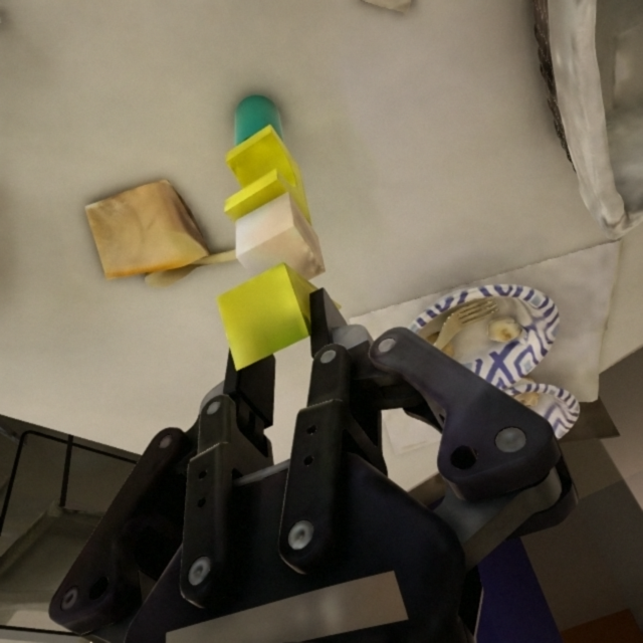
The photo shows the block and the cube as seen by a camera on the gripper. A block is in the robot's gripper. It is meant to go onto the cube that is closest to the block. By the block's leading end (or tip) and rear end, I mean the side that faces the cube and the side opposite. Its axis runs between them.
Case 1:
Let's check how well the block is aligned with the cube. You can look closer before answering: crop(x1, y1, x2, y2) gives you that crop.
crop(180, 200, 410, 430)
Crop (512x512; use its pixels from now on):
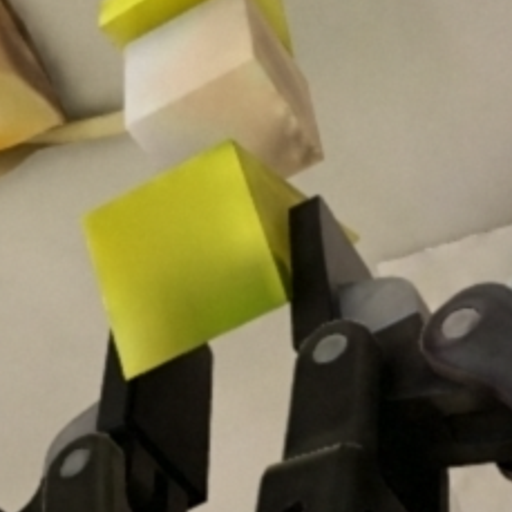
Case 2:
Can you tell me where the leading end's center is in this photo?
x=235, y=227
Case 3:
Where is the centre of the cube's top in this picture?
x=227, y=144
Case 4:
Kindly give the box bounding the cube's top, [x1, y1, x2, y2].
[120, 54, 328, 224]
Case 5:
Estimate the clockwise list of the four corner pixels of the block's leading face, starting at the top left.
x=79, y=217, x=231, y=137, x=359, y=236, x=238, y=294
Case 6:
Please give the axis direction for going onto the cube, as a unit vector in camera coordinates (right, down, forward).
[-0.13, -0.68, 0.72]
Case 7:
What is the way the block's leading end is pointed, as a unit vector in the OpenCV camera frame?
[-0.32, -0.88, 0.35]
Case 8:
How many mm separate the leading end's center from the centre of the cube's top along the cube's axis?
17 mm
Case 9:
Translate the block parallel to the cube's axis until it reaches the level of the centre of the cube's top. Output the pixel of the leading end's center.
x=229, y=172
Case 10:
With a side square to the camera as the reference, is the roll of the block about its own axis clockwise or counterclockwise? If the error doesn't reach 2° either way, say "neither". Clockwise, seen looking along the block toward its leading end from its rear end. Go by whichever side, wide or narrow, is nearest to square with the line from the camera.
Counterclockwise
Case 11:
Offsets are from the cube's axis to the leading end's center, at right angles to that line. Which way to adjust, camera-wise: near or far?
Near.
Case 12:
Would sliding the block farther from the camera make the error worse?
Yes
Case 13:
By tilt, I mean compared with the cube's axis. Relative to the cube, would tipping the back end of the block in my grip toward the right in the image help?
No
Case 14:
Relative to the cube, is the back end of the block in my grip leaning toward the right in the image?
Yes
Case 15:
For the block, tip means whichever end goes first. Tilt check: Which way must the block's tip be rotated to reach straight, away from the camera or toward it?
The tip must be rotated 24° away from the camera.
